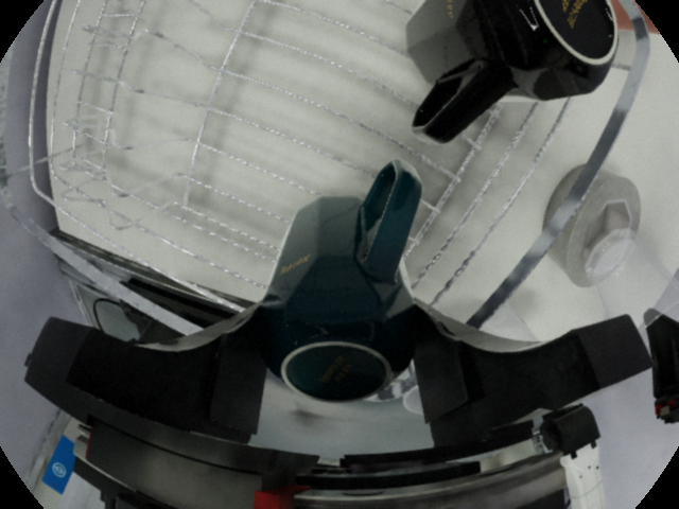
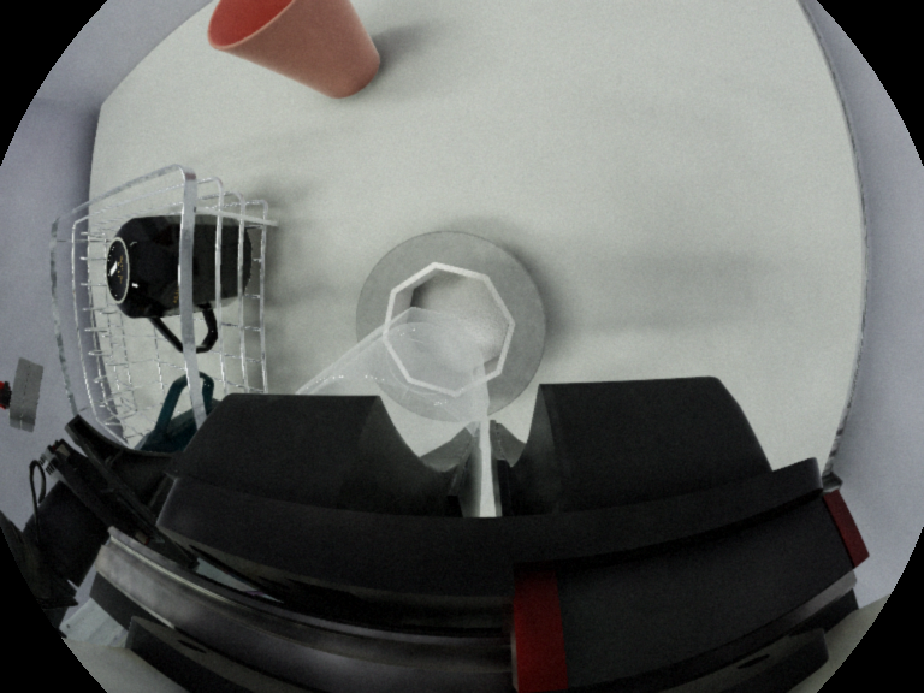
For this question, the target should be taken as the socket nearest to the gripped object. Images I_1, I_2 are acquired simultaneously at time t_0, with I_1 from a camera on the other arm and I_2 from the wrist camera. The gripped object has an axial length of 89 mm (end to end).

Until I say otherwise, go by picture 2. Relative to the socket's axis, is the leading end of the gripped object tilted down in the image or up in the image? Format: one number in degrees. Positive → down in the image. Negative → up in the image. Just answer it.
-12.1
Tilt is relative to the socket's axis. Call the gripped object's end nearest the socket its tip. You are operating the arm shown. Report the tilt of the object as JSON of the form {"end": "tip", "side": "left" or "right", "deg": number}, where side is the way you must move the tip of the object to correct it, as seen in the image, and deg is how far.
{"end": "tip", "side": "right", "deg": 3.6}
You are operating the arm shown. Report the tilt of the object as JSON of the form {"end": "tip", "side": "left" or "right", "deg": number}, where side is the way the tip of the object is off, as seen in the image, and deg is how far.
{"end": "tip", "side": "left", "deg": 3.6}
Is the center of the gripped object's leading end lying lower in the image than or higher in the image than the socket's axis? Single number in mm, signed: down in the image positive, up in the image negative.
13.7
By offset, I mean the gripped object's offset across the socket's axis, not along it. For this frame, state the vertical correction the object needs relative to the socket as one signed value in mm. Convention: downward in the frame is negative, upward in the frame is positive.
+13.7 mm
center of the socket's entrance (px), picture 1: (608,236)
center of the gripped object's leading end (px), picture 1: (609,254)
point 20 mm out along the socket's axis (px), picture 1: (621,246)
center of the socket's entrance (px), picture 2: (445,331)
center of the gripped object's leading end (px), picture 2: (425,359)
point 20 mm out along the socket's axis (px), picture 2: (437,338)
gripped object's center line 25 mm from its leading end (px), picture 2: (416,382)
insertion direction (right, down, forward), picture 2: [0.16, -0.24, 0.96]
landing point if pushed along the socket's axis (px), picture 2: (432,352)
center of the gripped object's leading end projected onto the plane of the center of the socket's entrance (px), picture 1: (598,245)
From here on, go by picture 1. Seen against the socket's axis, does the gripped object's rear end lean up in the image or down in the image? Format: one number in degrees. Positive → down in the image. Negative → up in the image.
12.3
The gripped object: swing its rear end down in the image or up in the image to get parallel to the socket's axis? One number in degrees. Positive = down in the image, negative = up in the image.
-12.3
